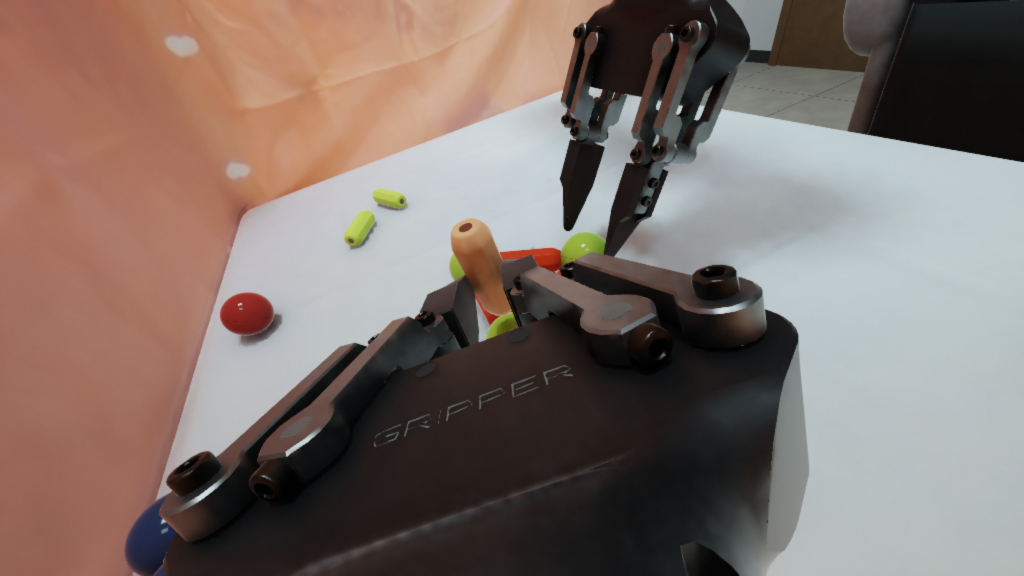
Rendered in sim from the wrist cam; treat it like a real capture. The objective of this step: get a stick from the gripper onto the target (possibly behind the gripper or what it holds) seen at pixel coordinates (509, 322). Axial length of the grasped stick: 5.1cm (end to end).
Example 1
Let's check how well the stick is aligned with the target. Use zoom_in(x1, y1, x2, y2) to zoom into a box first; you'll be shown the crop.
zoom_in(390, 160, 590, 360)
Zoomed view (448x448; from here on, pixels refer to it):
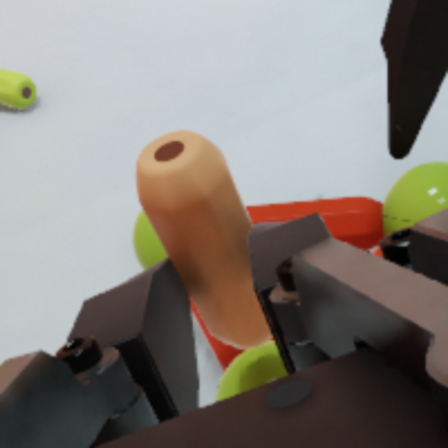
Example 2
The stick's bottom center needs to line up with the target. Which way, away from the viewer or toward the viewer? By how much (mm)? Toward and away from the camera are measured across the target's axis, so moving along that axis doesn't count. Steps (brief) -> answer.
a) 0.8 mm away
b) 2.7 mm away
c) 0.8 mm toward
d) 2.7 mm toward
Bottom at (253, 328), target at (267, 363)
Gap along the axis ≈ 15.3 mm
Pushed straight on, it lands at (267, 371)
Its miss has a component of 8.2 px toward the viewer
Scale that way ≈ 3.04 px/mm
Offset = 8.2 / 3.04 = 2.7 mm
Final answer: b
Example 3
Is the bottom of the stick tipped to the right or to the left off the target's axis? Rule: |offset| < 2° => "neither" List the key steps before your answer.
Bottom at (253, 328)
50 mm back along its center line: (170, 153)
If it were straight, that would be at (193, 141)
The difference has a component of 26.1 px to the left
At about 5.46 px/mm, that's 26.1 / 5.46 = 4.8 mm
Its upper end leans asin(4.8 / 50) = 6° that way, so its bottom points to the right
Final answer: right
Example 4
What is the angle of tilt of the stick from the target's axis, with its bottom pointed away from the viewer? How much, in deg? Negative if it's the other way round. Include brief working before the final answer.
If it were straight, the stick would be seen about 46° from end-on
It's seen about 45° from end-on
Its upper end leans 46 - 45 = 1° toward the viewer, so its bottom points away from the viewer
Final answer: 1
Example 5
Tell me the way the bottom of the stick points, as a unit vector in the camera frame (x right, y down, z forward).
[0.29, 0.67, 0.68]
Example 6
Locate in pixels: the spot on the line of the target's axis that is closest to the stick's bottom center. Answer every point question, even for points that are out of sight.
(253, 319)
